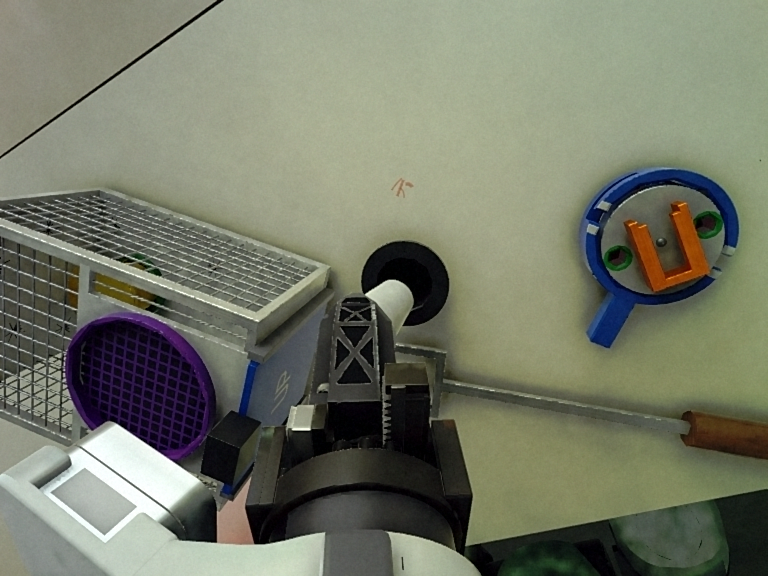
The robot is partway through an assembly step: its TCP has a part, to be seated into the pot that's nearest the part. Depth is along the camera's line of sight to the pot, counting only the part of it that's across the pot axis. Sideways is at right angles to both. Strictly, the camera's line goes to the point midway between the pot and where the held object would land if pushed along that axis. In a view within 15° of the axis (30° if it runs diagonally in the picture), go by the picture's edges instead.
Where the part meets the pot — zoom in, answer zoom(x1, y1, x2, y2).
zoom(350, 250, 450, 350)
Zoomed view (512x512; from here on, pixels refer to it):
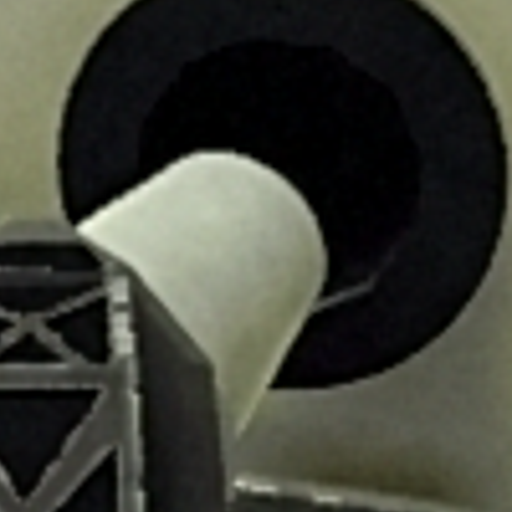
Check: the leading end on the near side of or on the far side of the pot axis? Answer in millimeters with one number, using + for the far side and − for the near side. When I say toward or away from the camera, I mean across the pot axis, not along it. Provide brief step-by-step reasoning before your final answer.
Leading end at (238, 238), pot at (277, 177)
Gap along the axis ≈ 15.4 mm
Pushed straight in, it lands at (264, 195)
Its miss has a component of 21.7 px to the far side
Scale that way ≈ 8.63 px/mm
Offset = 21.7 / 8.63 = 2.5 mm
Answer: +2.5
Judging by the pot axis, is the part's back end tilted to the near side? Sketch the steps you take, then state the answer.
If it were straight, the part would be seen about 21° from end-on
It's seen about 41° from end-on
Its back end leans 41 - 21 = 20° to the far side, so its leading end points to the near side
Answer: no
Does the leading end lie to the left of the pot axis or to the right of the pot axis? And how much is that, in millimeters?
left, 0.2 mm
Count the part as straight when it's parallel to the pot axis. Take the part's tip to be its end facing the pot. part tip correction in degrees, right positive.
-8
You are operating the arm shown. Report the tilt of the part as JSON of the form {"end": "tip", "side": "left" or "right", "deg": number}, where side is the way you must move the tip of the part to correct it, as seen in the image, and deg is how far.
{"end": "tip", "side": "left", "deg": 8}
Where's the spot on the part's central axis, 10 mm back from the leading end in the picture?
(193, 286)
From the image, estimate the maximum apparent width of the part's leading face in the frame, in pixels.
197 px
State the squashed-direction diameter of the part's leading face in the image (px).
148 px
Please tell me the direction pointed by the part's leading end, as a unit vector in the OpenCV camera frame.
[0.47, -0.47, 0.75]
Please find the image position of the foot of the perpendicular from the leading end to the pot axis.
(251, 220)
